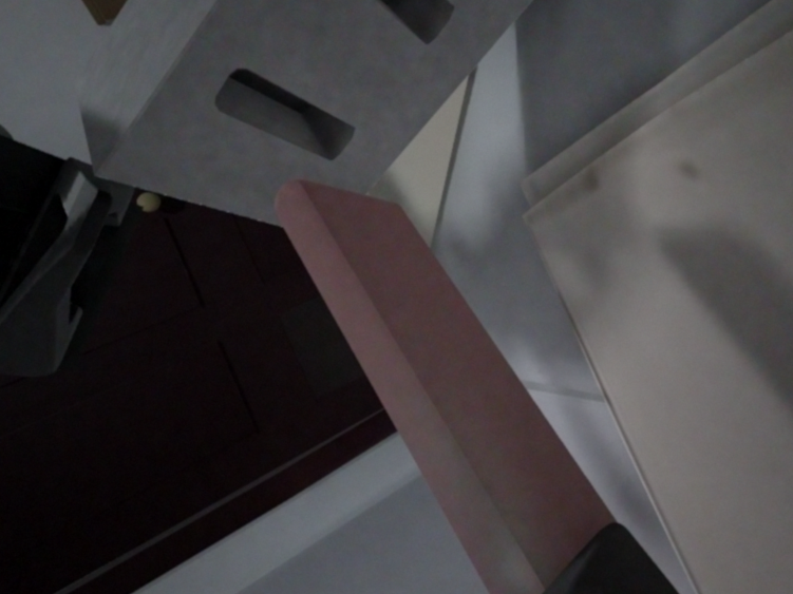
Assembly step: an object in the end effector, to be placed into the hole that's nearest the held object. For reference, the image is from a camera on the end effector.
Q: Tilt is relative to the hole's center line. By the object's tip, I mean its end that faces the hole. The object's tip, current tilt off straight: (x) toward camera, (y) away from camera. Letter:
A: x
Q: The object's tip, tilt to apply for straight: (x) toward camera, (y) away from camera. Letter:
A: y
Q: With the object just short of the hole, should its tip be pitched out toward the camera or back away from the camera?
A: Back away from the camera
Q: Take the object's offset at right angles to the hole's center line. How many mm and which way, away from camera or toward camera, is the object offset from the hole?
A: 5 mm toward the camera.
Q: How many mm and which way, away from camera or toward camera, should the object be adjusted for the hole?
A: 5 mm away from the camera.
